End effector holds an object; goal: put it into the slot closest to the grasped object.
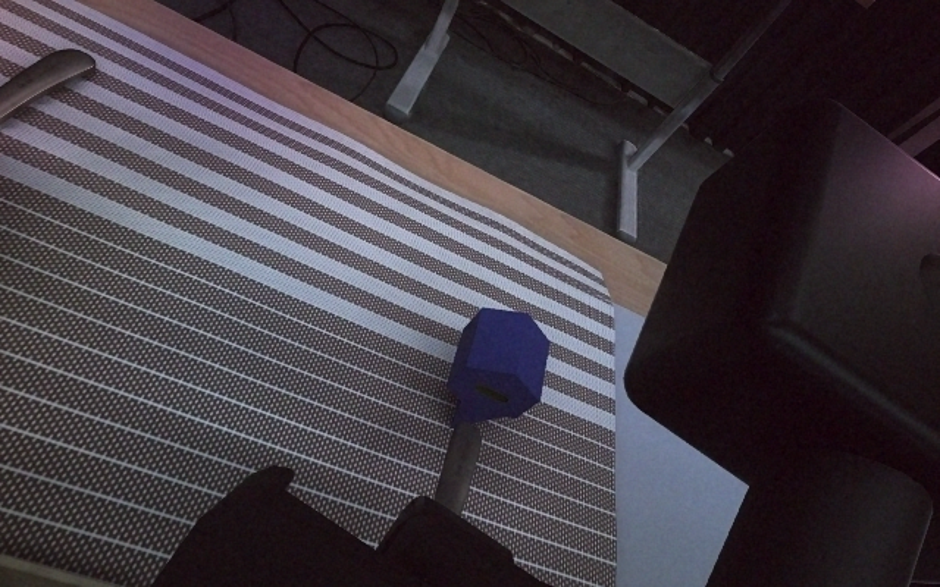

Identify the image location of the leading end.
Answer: (470, 425)

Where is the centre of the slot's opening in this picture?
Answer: (492, 394)

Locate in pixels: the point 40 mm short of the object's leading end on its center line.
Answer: (453, 485)

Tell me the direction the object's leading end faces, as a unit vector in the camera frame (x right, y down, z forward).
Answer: [0.16, -0.31, 0.94]

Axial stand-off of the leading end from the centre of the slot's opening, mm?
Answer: 18 mm

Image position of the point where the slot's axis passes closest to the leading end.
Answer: (484, 428)

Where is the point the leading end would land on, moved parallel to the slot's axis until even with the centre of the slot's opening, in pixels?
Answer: (479, 390)

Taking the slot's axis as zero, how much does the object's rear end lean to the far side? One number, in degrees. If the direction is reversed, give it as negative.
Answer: -29

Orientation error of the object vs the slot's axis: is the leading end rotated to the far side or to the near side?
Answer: far side
